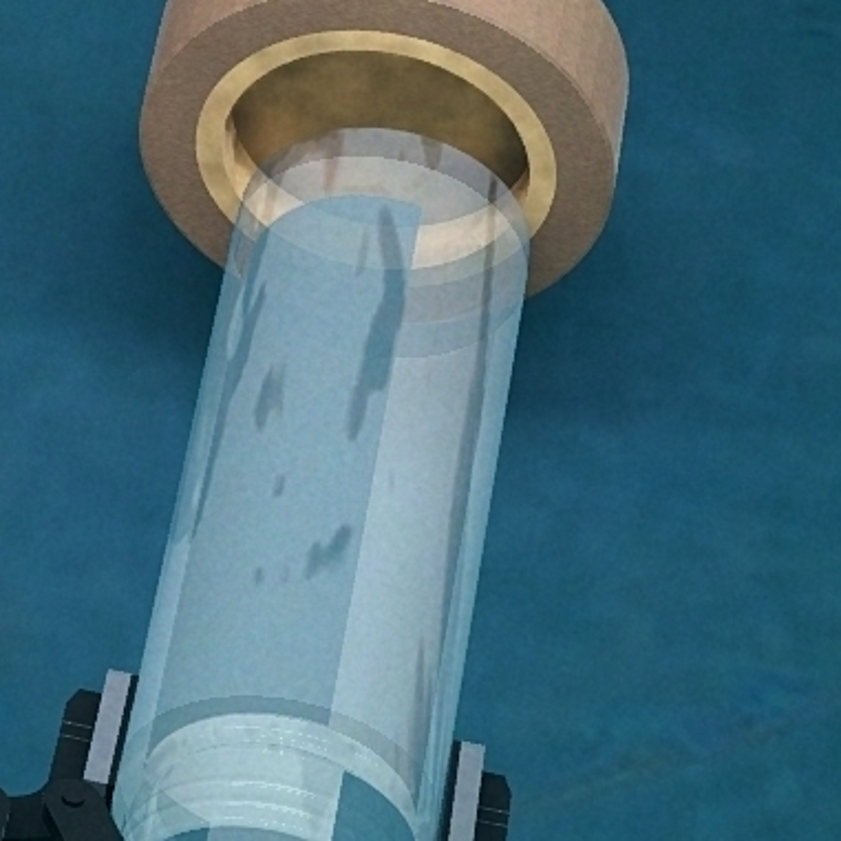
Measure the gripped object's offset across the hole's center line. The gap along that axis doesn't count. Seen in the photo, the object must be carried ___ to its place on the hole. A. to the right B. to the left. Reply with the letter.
B

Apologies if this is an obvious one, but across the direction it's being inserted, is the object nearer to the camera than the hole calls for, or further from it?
further
